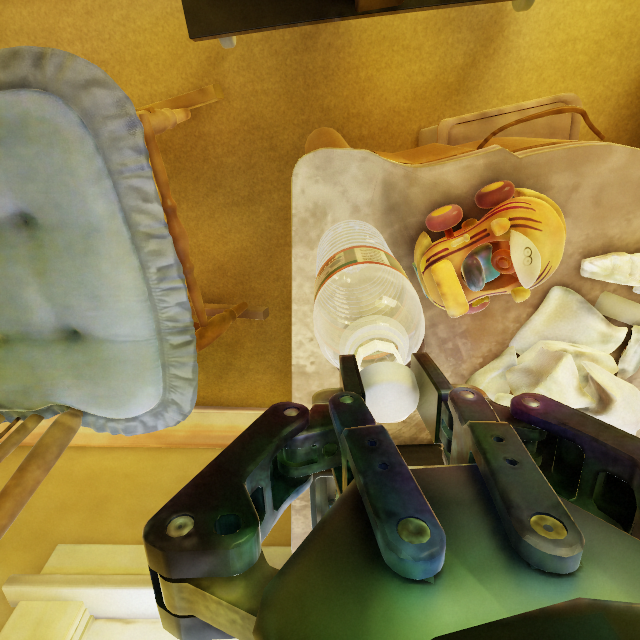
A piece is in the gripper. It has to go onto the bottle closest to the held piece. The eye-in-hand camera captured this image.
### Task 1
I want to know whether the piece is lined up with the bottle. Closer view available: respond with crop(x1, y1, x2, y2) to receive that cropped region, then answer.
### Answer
crop(330, 330, 430, 430)
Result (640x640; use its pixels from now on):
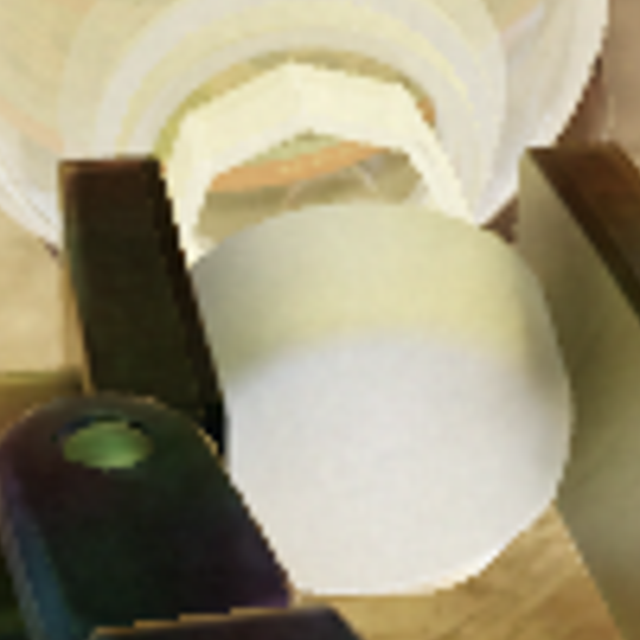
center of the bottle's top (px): [317, 245]
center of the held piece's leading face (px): [343, 349]
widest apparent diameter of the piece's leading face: 413 px
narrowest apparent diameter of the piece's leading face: 282 px
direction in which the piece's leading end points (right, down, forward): [-0.02, -0.60, 0.80]
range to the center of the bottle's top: 18.5 cm
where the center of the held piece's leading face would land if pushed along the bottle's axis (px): [316, 244]
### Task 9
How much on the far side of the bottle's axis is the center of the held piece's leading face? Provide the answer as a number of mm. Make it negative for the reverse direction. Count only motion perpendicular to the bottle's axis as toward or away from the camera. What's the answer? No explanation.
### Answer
-0.1
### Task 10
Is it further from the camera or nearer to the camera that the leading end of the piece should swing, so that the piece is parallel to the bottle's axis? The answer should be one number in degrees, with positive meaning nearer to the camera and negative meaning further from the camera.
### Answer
-10
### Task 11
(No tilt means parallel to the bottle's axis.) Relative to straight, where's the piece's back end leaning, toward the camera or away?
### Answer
It's leaning away from the camera.
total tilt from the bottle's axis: 10°
